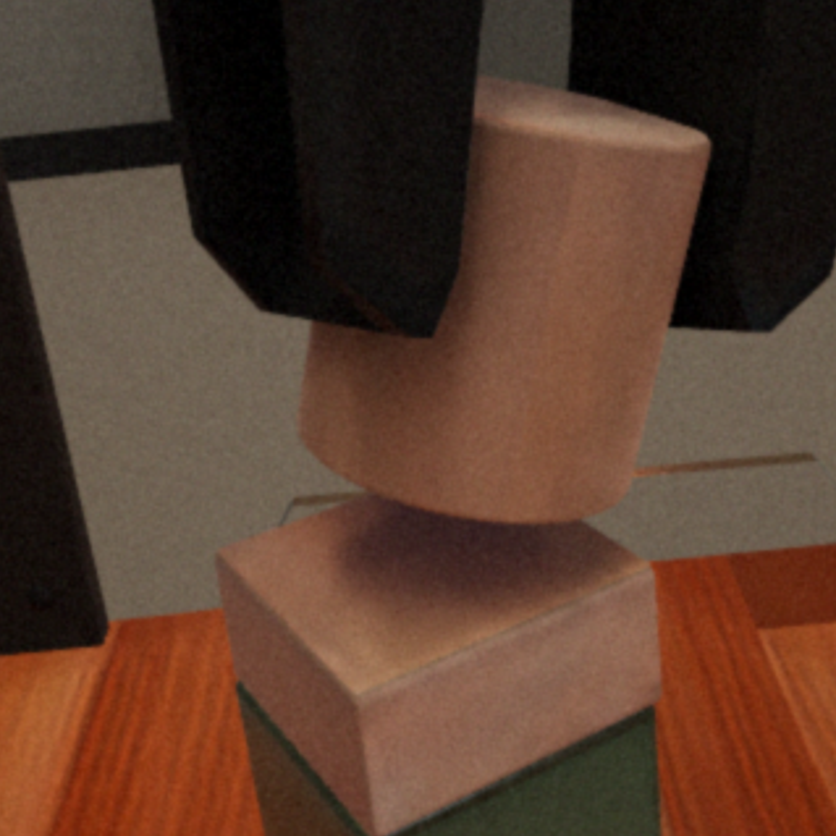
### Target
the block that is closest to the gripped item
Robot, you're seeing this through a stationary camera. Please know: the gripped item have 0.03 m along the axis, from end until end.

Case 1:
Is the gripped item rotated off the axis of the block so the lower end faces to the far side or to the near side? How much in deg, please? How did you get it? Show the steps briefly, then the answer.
If it were straight, the gripped item would be seen about 64° from end-on
It's seen about 69° from end-on
Its top leans 69 - 64 = 5° to the far side, so its lower end points to the near side
So: Near side, 5°
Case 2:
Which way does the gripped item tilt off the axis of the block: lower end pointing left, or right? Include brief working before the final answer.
Lower end at [462, 451]
30 mm back along its center line: [530, 103]
If it were straight, that would be at [427, 104]
The difference has a component of 105.0 px right
At about 12.8 px/mm, that's 105.0 / 12.8 = 8.2 mm
Its top leans asin(8.2 / 30) = 16° that way, so its lower end points left
So: Left
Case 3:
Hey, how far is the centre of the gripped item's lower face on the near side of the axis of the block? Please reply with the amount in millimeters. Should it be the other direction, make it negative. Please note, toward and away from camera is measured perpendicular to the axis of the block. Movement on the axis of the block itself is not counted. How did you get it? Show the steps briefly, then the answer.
Lower end at [462, 451], block at [424, 554]
Gap along the axis ≈ 10.0 mm
Pushed straight on, it lands at [472, 551]
Its miss has a component of 2.4 px to the near side
Scale that way ≈ 5.7 px/mm
Offset = 2.4 / 5.7 = 0.4 mm
So: 0.4
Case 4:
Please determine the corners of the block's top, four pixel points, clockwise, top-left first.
[207, 546], [477, 449], [661, 563], [352, 696]
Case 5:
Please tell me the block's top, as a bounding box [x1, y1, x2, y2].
[207, 449, 661, 696]
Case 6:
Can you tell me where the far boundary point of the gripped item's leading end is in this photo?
[451, 393]
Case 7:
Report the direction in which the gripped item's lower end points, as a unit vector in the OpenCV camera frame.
[-0.17, 0.93, 0.33]
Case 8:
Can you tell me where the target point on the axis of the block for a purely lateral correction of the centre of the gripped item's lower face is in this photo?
[412, 454]
